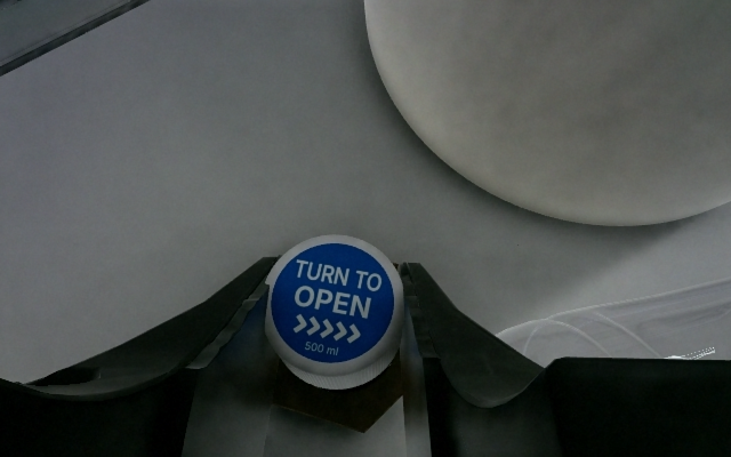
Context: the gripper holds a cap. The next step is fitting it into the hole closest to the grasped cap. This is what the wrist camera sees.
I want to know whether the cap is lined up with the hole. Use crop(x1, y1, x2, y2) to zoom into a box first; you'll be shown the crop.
crop(230, 190, 440, 400)
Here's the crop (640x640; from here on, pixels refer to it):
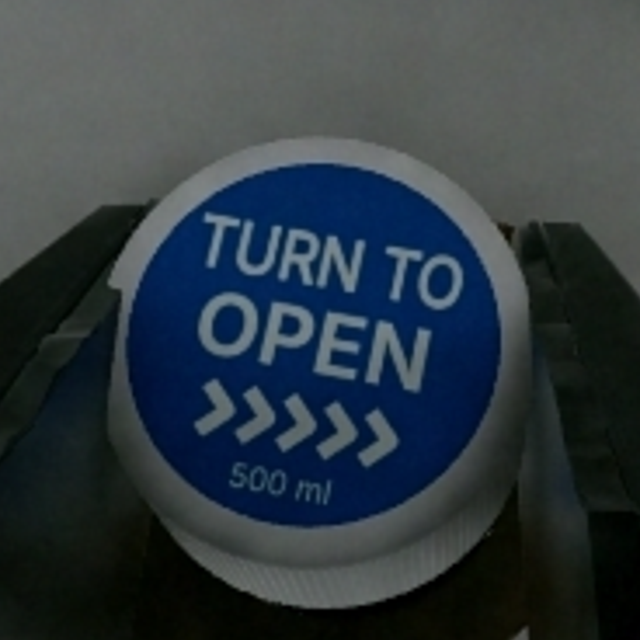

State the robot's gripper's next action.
Tilt the cap's top 7.0 degrees down in the image, pivoting on its bottom. Then push it straight in.
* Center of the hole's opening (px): (341, 437)
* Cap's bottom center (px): (330, 403)
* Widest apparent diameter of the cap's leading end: 402 px
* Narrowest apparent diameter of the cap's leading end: 389 px
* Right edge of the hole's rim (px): (516, 437)
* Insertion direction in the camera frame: [-0.01, 0.26, 0.96]
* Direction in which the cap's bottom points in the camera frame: [0.02, 0.38, 0.93]

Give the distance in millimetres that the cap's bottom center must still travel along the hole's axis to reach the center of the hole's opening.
Unclear when looking along the axis: about 25 to 43 mm. A side view would settle it.
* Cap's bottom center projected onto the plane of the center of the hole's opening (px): (342, 442)
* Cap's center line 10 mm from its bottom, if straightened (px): (325, 387)
